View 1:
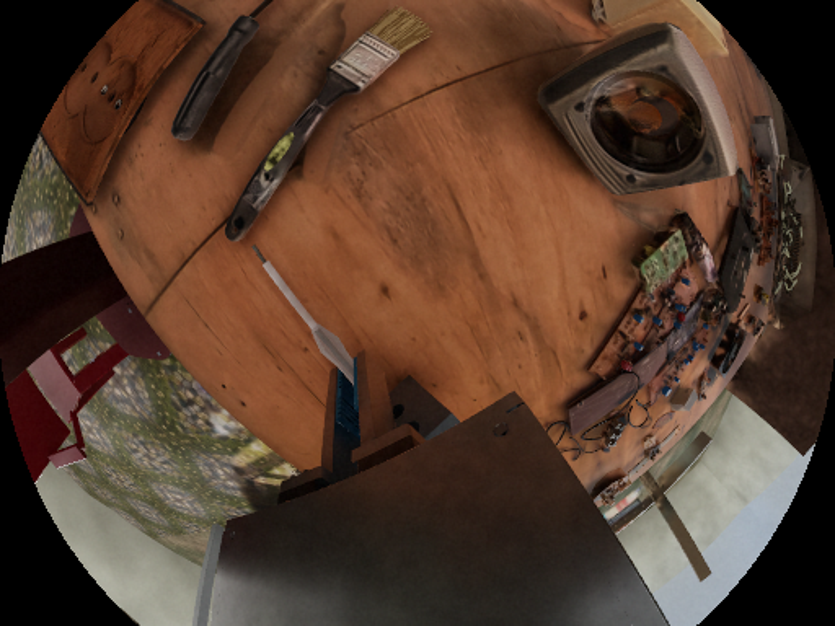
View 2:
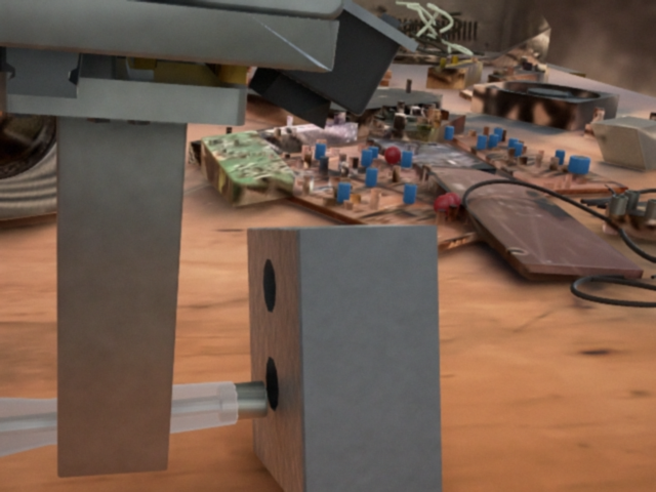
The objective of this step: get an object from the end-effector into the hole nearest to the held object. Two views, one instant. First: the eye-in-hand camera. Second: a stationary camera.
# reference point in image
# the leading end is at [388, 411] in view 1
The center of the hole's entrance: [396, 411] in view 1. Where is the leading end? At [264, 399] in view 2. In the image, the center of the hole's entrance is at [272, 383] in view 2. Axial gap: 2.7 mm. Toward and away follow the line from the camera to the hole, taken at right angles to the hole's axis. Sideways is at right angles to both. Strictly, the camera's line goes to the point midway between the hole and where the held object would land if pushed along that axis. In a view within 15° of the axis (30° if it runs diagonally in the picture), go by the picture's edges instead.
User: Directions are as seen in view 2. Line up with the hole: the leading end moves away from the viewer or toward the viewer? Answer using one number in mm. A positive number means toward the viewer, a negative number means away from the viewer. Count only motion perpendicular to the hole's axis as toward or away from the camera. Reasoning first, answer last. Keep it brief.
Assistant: View 2: leading end at [264, 399], hole at [272, 383]
View 1: leading end at [388, 411], hole at [396, 411]
Let g be the gap along the axis, d the offset away from view 2's camera, and s the offset downward in view 2
s ≈ 3.5 mm
In view 2 it looks 2.0 mm out along the axis: 0.97 g + 0.23 d = 2.0
In view 1 it looks -3.4 mm across the axis (right is positive): 0.99 d - 0.14 s = -3.4
Solving: g = 2.8 mm, d = -2.9 mm
Answer: -2.9

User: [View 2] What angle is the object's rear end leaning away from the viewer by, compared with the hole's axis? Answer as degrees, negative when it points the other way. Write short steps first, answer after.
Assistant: If it were straight, the object would be seen about 78° from end-on
It's seen about 80° from end-on
Its rear end leans 80 - 78 = 2° away from the viewer, so its leading end points toward the viewer
Answer: 2
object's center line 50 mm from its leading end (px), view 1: [342, 360]
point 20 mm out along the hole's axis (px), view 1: [378, 394]
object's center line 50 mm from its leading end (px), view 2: [42, 422]
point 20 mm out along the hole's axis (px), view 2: [189, 391]
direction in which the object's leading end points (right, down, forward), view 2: [0.96, -0.05, 0.27]
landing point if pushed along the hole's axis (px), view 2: [275, 398]
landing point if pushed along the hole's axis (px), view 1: [390, 413]
